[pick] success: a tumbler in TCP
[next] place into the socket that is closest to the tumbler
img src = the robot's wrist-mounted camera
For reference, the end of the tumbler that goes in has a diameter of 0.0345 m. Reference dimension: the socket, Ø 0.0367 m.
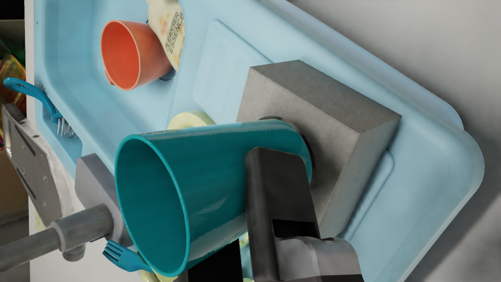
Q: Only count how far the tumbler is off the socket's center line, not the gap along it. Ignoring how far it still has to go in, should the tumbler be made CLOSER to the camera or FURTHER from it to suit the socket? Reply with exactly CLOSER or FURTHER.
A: FURTHER

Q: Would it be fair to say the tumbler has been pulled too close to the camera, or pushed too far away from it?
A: pulled

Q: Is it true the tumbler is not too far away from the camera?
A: Yes

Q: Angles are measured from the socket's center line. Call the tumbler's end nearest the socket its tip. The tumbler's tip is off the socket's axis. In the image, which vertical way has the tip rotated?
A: Down

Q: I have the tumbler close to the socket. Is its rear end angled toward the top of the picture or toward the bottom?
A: Top

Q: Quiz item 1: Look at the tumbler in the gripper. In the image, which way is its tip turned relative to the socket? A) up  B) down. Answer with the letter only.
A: B

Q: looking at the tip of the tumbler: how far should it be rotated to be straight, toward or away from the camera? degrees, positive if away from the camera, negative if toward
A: +3.3°

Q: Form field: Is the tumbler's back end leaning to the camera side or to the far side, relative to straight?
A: The back end leans 3.3° to the far side.
